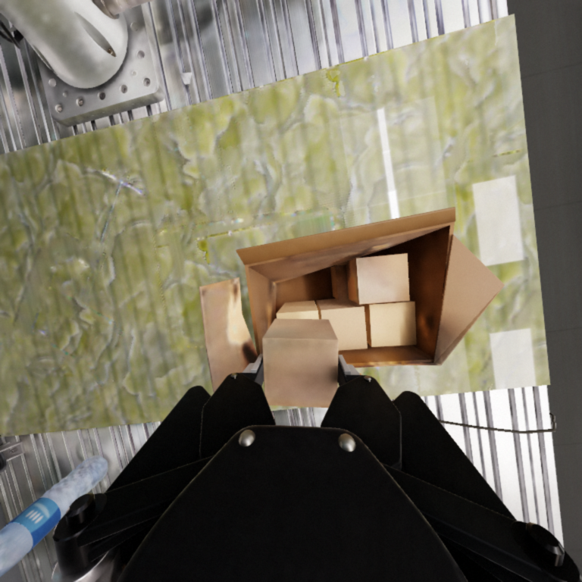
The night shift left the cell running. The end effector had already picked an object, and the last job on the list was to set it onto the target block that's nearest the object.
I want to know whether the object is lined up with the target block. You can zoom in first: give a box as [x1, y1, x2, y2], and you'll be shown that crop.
[250, 270, 380, 400]
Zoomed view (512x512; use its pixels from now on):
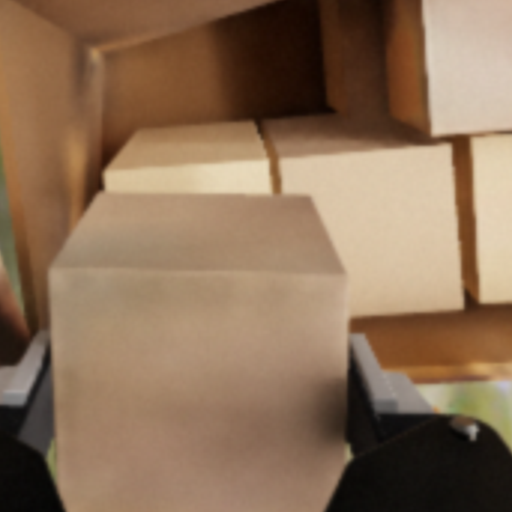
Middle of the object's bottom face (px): (205, 291)
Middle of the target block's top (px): (191, 247)
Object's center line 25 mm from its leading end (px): (204, 335)
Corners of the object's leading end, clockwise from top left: (98, 190), (314, 193), (309, 390), (101, 384)
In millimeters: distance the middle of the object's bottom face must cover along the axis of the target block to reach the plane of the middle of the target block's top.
Hard to tell at this size: about 36 to 62 mm. A closer look would settle it.
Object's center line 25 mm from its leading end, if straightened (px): (202, 329)
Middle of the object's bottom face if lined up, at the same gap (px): (185, 297)
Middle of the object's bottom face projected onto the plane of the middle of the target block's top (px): (207, 242)
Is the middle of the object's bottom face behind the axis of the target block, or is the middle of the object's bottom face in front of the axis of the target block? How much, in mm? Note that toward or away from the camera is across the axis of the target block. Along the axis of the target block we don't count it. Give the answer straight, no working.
In front, 2.3 mm
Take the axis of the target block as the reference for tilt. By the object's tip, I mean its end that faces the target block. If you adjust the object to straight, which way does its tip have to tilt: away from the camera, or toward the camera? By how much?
Away from the camera, 4 degrees
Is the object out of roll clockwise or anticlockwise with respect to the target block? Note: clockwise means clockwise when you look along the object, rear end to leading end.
Clockwise
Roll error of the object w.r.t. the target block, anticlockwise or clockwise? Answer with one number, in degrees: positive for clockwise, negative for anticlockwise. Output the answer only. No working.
4
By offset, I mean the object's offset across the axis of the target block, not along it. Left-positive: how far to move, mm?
5.2 mm
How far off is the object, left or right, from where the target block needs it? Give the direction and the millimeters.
5.2 mm right
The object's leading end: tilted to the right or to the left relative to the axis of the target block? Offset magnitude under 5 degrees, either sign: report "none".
none
